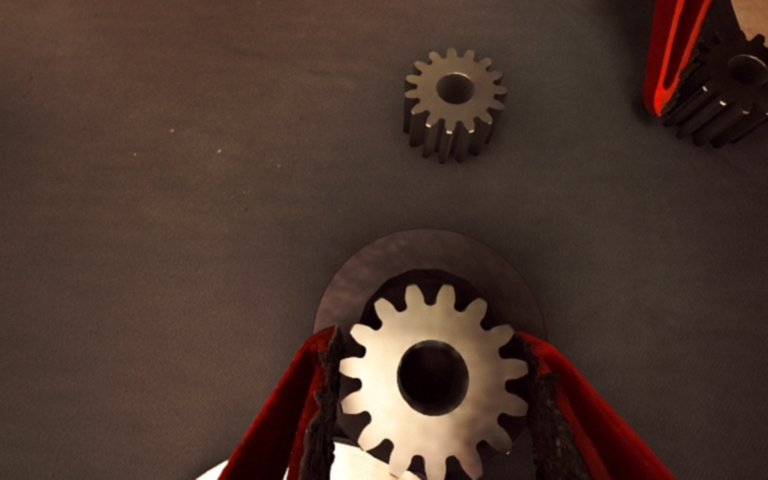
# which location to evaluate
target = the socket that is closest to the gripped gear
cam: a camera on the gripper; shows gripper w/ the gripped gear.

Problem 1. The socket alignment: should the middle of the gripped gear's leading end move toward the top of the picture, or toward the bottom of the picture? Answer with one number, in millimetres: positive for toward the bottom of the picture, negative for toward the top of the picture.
-10.0

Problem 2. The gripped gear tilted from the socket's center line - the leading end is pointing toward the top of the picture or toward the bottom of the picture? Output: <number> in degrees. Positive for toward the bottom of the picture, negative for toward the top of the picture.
1

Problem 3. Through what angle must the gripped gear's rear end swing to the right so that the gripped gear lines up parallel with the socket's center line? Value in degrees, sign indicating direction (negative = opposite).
1

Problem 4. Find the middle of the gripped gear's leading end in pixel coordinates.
[425, 374]

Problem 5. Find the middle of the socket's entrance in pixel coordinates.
[428, 338]

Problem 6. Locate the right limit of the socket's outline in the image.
[501, 338]

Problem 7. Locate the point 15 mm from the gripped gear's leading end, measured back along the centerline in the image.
[429, 375]

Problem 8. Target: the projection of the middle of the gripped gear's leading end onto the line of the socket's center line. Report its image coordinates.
[429, 337]

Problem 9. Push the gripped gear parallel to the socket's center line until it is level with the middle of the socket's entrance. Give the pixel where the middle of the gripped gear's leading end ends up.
[425, 373]
